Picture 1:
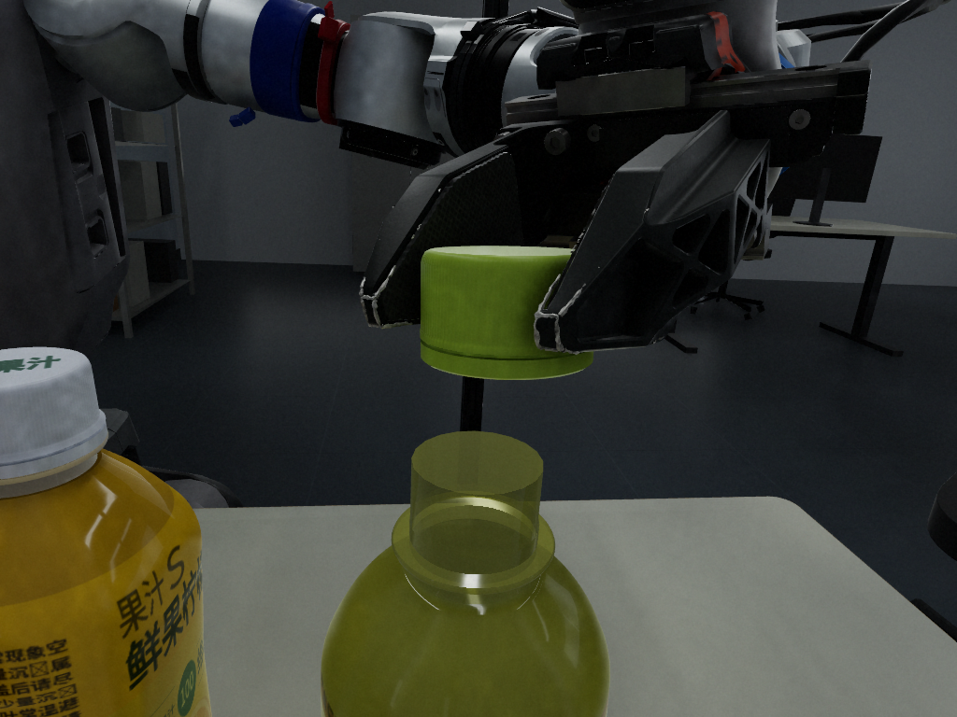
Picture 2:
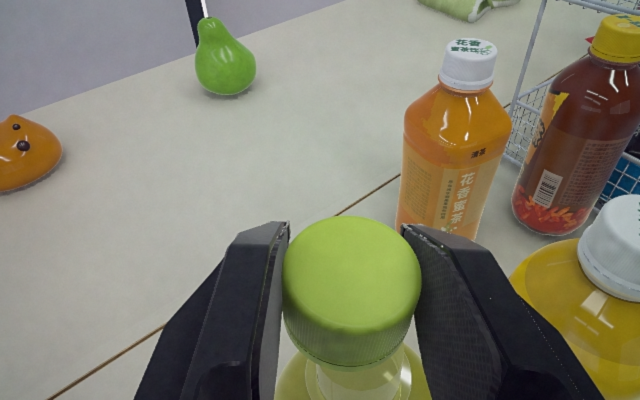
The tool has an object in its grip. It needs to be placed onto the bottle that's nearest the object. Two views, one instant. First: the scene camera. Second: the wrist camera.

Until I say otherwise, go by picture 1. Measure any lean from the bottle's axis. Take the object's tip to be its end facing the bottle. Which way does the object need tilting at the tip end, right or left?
Left
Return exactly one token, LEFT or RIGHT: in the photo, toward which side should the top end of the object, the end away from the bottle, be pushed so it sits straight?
RIGHT
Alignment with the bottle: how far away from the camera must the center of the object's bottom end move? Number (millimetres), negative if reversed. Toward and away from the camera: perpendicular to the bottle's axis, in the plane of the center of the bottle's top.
0.4
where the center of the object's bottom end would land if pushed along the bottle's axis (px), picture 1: (498, 462)
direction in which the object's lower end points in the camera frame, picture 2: [-0.03, 0.69, 0.72]
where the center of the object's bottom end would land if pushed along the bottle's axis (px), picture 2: (346, 350)
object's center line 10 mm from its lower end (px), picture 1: (507, 299)
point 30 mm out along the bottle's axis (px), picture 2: (360, 279)
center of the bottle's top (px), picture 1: (477, 459)
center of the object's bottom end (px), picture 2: (345, 309)
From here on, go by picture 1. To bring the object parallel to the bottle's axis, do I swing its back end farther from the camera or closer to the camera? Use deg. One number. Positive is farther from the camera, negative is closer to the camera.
-5
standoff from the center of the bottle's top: 20.2 mm
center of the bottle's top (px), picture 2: (359, 345)
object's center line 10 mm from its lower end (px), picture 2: (348, 286)
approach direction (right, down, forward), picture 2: [0.05, 0.72, 0.69]
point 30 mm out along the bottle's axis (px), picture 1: (488, 299)
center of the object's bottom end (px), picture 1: (506, 357)
